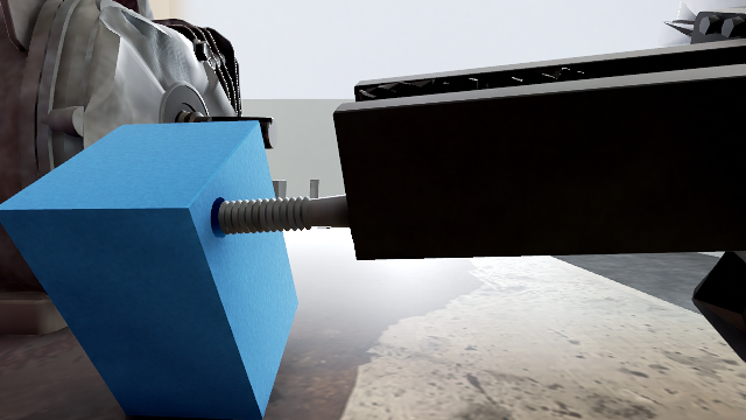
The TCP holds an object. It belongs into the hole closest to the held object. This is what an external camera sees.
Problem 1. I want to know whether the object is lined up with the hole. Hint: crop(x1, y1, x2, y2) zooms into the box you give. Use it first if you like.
crop(170, 150, 360, 340)
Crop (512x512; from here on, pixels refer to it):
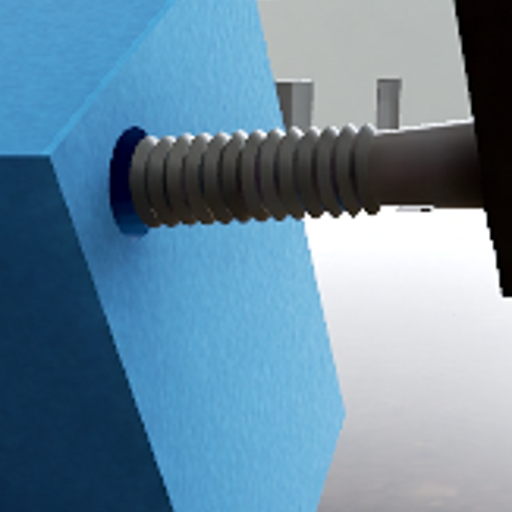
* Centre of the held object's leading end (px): (152, 182)
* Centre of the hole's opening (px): (135, 183)
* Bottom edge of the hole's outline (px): (135, 240)
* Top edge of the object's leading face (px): (150, 136)
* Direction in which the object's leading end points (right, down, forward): [-0.99, 0.06, 0.14]
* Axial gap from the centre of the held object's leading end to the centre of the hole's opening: 2 mm
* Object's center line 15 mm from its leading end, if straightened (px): (324, 181)
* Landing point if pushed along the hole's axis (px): (132, 182)
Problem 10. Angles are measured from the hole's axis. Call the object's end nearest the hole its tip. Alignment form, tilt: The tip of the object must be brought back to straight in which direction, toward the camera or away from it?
The tip must be brought back 3° toward the camera.
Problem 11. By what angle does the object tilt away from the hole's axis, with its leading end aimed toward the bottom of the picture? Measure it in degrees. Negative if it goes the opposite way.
3
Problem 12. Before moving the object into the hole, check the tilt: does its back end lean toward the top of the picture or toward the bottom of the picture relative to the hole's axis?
Up
